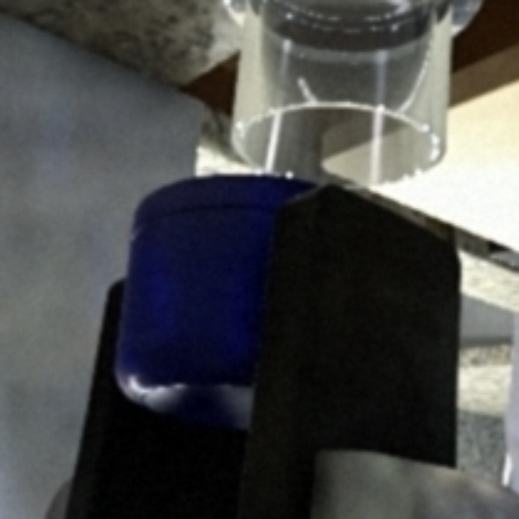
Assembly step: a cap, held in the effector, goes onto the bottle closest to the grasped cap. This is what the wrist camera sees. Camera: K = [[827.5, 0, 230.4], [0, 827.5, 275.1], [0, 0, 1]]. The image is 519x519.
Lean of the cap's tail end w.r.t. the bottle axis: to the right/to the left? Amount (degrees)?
right, 1°

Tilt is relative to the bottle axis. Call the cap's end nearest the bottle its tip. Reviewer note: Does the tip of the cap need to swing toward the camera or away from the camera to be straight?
The tip needs to swing 6° toward the camera.

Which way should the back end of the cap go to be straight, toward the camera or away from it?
Away from the camera, by 6°.

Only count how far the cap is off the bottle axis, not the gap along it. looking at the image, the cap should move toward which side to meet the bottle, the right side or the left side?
the right side

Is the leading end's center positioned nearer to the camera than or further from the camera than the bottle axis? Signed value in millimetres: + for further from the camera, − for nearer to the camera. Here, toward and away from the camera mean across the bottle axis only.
5.9

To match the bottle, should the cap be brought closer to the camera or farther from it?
Closer

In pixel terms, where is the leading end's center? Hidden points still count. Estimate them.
(257, 231)

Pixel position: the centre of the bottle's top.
(336, 148)

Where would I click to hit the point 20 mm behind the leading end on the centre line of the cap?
(244, 390)

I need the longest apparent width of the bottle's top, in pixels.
216 px

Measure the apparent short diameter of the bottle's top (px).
90 px

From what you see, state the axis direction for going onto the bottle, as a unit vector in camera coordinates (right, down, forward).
[0.10, -0.96, 0.26]

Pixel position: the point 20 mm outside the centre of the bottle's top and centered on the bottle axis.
(324, 312)

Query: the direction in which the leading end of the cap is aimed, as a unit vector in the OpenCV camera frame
[0.09, -0.93, 0.36]

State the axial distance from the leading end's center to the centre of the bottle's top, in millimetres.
9.2 mm

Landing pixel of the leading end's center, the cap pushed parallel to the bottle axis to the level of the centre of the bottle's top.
(264, 162)

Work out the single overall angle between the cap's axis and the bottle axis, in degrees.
6°
